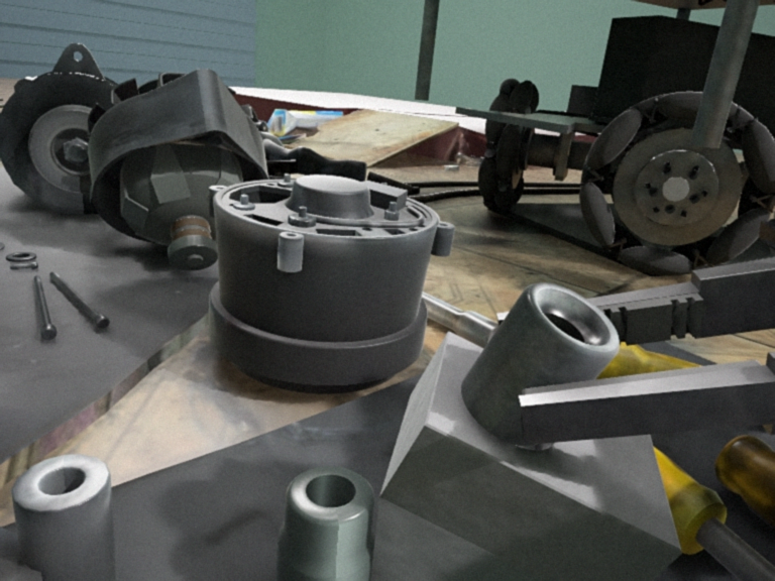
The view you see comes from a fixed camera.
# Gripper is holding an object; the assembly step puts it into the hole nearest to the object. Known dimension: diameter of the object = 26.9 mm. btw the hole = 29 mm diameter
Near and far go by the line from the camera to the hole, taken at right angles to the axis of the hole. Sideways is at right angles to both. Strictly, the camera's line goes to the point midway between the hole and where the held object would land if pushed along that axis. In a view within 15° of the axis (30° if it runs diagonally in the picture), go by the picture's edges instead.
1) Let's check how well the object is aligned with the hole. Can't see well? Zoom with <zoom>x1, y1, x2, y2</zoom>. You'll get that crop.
<zoom>340, 290, 600, 550</zoom>
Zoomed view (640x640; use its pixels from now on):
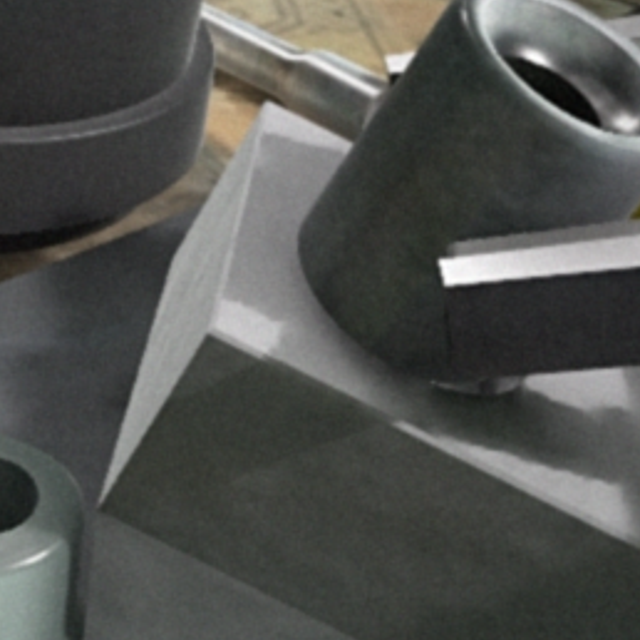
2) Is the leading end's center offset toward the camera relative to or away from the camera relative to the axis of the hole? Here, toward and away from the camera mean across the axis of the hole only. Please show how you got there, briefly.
Leading end at [404, 285], hole at [422, 292]
Gap along the axis ≈ 1.4 mm
Pushed straight in, it lands at [398, 293]
Its miss has a component of 14.9 px toward the camera
Scale that way ≈ 4.74 px/mm
Offset = 14.9 / 4.74 = 3.1 mm
Final answer: toward
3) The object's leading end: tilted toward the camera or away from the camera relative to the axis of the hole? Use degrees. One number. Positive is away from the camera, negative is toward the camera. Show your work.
If it were straight, the object would be seen about 57° from end-on
It's seen about 54° from end-on
Its rear end leans 57 - 54 = 3° toward the camera, so its leading end points away from the camera
Final answer: +3
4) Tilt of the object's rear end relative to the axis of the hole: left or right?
right
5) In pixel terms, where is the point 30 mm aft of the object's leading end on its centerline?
[548, 96]
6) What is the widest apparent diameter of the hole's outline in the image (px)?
262 px
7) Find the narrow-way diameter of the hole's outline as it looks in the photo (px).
136 px
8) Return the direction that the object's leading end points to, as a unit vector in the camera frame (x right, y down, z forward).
[-0.38, 0.75, 0.54]
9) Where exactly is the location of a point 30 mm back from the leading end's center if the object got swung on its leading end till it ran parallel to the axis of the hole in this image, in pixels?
[545, 85]
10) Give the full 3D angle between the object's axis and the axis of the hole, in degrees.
4 degrees
